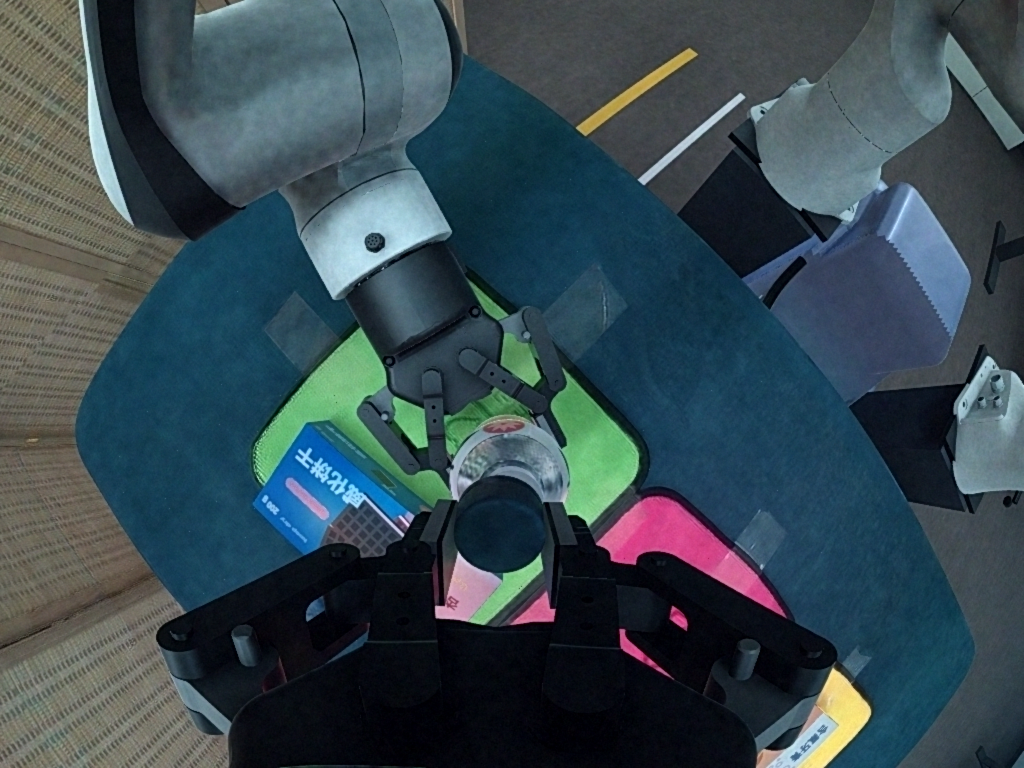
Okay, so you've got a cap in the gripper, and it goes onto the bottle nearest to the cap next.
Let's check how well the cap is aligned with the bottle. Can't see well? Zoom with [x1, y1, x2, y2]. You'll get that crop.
[440, 440, 580, 580]
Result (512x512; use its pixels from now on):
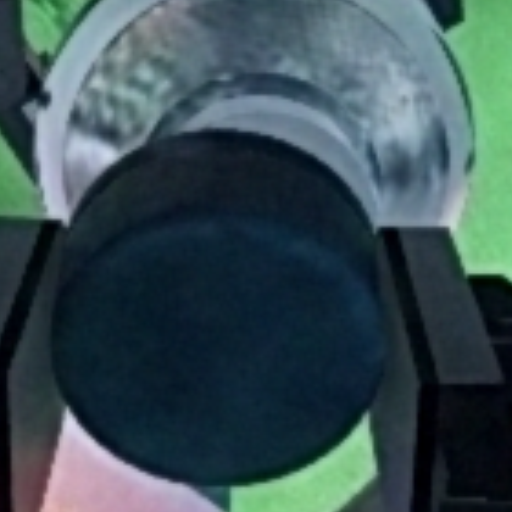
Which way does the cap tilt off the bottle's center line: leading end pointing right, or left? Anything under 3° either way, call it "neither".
neither
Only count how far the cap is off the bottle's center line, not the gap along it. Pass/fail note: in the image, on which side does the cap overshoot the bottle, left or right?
Left
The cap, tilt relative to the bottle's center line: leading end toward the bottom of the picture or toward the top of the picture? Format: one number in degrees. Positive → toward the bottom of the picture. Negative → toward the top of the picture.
-18
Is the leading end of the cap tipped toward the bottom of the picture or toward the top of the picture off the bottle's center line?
up
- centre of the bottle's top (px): [261, 226]
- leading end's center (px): [220, 268]
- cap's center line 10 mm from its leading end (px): [218, 320]
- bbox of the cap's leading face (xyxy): [61, 125, 379, 397]
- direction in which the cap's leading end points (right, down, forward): [-0.01, -0.24, 0.97]
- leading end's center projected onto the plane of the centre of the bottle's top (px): [221, 221]
